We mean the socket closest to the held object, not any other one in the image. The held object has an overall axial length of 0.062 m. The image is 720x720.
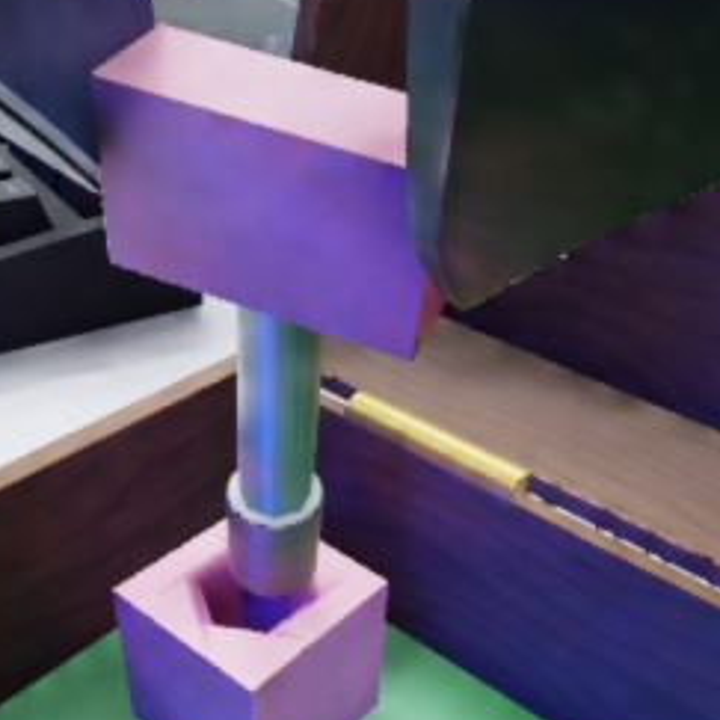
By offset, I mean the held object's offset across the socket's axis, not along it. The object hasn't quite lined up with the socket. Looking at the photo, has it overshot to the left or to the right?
It has overshot to the right.

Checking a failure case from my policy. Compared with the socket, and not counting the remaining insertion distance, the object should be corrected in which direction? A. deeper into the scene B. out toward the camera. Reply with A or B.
A

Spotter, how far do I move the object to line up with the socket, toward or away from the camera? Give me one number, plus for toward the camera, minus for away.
-1.5 mm

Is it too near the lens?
Yes

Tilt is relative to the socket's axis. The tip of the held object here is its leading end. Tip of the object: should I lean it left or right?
Right.

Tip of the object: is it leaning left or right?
Left.

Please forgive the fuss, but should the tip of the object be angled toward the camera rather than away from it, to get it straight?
Yes

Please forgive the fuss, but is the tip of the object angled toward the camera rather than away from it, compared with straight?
No

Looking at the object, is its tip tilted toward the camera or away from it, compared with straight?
away
